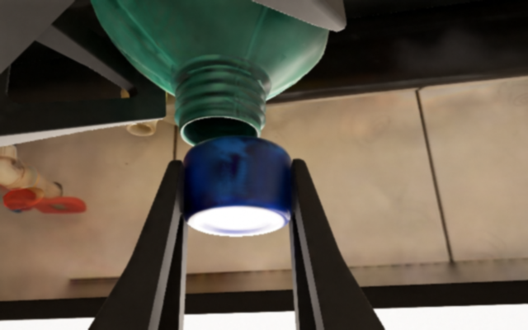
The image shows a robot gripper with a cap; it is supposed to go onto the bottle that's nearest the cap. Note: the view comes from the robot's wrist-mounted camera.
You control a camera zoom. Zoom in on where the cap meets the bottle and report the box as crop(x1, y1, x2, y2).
crop(140, 80, 330, 270)
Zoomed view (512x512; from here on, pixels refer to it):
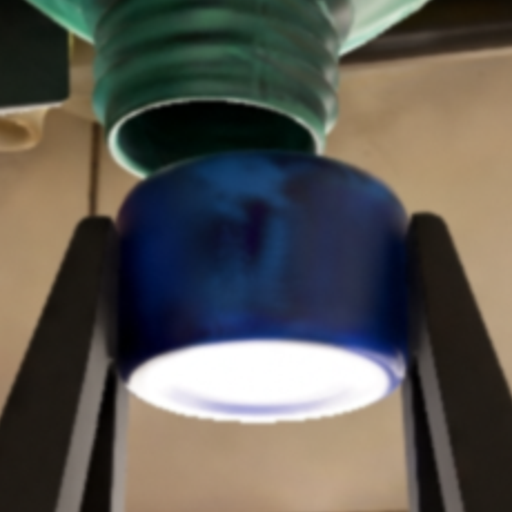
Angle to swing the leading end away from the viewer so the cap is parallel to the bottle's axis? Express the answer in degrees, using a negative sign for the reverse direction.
-5
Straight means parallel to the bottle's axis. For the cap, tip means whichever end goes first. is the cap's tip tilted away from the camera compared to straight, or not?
yes
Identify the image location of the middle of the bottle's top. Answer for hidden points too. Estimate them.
(216, 149)
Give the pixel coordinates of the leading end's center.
(263, 222)
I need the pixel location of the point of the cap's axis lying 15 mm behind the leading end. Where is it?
(263, 340)
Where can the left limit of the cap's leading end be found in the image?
(116, 220)
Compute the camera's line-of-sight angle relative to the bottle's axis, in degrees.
64
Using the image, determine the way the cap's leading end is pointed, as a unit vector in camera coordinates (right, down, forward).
[-0.03, -0.90, 0.44]
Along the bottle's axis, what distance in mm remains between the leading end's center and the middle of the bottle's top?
9.9 mm
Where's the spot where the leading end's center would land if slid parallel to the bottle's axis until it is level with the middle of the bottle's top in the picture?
(264, 147)
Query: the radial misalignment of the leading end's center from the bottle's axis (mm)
6.0
